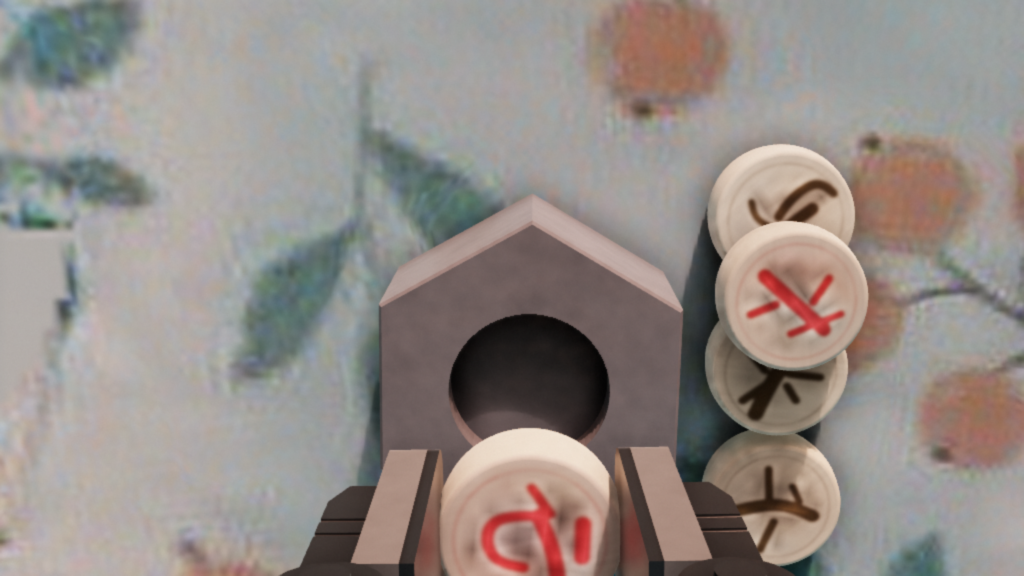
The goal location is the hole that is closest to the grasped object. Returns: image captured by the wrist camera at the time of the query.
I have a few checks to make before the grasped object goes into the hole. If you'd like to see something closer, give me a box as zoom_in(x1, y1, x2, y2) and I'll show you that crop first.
zoom_in(300, 166, 710, 576)
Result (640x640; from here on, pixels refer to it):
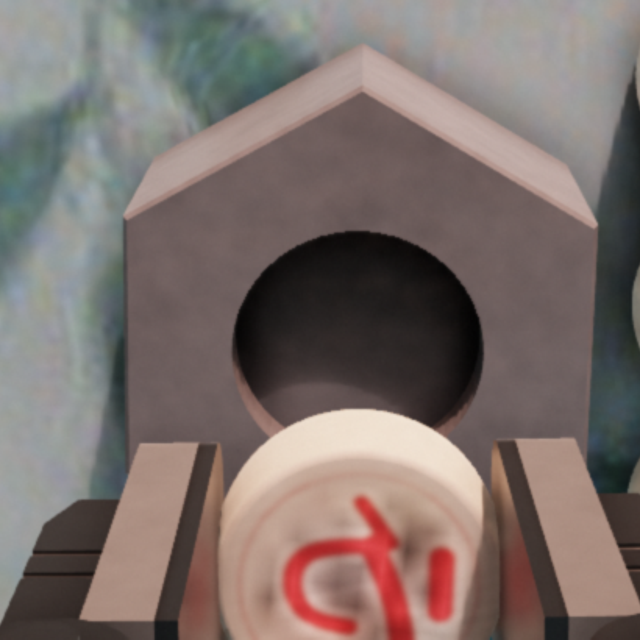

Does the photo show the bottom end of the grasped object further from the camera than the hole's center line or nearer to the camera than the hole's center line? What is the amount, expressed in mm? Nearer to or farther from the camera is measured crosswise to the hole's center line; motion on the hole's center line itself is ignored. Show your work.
Leading end at (358, 536), hole at (357, 353)
Gap along the axis ≈ 30.1 mm
Pushed straight in, it lands at (358, 419)
Its miss has a component of 65.7 px further from the camera
Scale that way ≈ 9.11 px/mm
Offset = 65.7 / 9.11 = 7.2 mm
Final answer: 7.2 mm further

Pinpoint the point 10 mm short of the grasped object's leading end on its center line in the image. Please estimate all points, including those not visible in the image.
(358, 586)

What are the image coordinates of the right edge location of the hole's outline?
(483, 354)

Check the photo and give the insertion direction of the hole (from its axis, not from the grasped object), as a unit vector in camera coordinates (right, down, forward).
[0.02, -0.22, 0.97]

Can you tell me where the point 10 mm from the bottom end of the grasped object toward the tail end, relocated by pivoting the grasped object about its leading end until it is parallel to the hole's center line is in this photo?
(357, 585)

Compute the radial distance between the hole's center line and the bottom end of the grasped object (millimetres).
7.2
